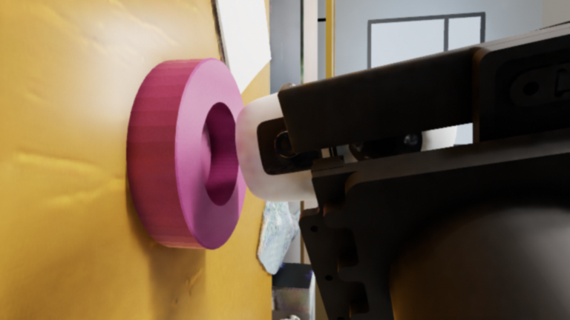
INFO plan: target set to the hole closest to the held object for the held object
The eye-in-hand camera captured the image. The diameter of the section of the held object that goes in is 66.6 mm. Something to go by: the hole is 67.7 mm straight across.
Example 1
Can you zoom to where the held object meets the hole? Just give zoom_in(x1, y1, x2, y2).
zoom_in(140, 40, 350, 250)
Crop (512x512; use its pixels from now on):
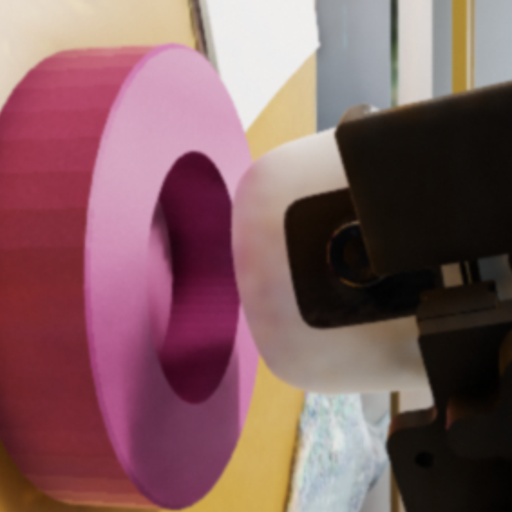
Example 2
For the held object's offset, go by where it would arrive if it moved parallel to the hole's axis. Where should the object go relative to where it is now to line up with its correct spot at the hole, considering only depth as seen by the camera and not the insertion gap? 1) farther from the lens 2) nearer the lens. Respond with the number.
1
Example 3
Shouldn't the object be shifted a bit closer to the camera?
No
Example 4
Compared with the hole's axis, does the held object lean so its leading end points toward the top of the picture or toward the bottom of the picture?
Down
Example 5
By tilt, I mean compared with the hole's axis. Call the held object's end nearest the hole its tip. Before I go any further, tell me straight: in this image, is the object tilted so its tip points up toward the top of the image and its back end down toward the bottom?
No
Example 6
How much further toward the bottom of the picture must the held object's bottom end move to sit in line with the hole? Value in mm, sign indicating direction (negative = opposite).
0.3
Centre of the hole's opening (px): (201, 278)
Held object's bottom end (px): (268, 276)
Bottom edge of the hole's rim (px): (201, 403)
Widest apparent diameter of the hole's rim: 253 px
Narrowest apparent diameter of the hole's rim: 94 px
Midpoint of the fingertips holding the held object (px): (480, 251)
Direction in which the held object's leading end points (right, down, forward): [-0.97, 0.17, 0.19]
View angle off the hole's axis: 69°
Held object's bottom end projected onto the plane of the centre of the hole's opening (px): (193, 276)
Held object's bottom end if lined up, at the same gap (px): (274, 278)
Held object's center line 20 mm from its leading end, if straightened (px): (344, 277)
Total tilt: 10°
